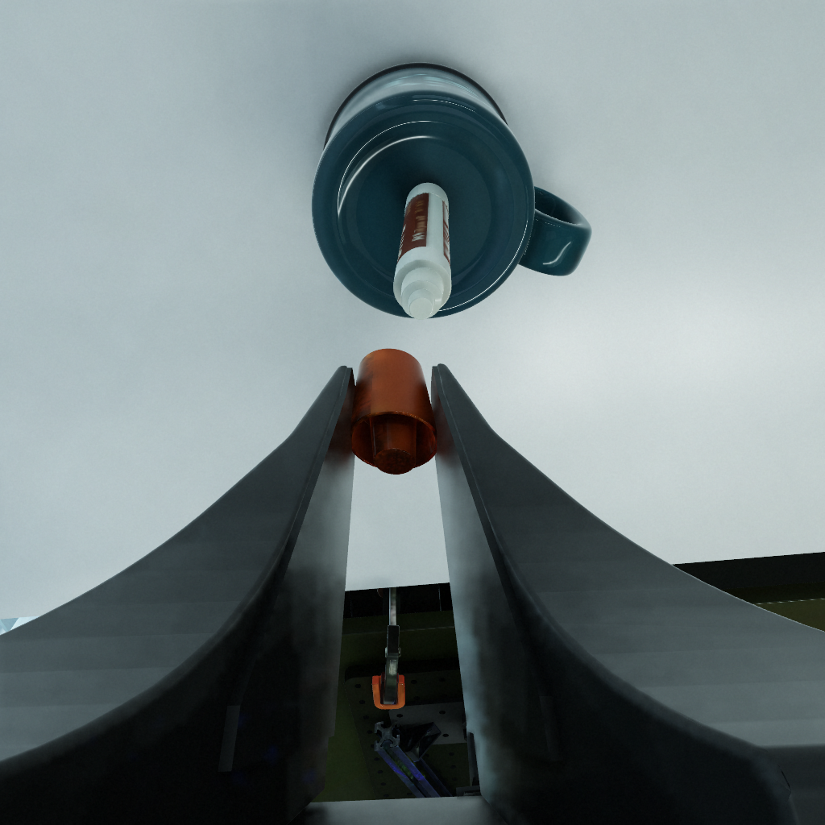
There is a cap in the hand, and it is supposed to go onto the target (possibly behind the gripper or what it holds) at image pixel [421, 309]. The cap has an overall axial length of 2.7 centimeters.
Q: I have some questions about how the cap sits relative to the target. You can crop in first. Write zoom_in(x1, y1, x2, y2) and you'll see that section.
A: zoom_in(270, 250, 550, 530)
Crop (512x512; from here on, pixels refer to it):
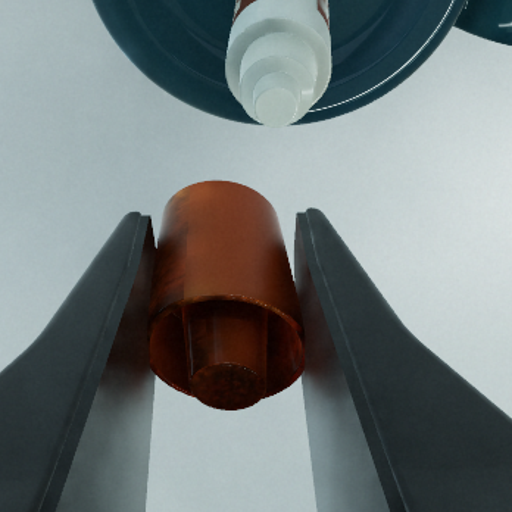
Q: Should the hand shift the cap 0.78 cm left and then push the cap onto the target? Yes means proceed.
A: No. That move goes the wrong way. Swing the cap's tail end 13 degrees closer to the camera, pivoting on its leading end. Move the cap 0.78 cm right. Then slide it straight on.
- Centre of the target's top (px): (276,108)
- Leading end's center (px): (221,223)
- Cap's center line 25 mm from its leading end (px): (215,378)
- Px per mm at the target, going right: 6.8
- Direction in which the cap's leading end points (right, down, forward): [0.00, -0.73, 0.69]
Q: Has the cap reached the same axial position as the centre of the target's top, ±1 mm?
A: No
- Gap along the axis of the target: 3.12 cm
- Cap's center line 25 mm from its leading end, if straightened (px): (217,339)
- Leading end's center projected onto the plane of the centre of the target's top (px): (224,120)
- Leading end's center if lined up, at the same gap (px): (283,210)
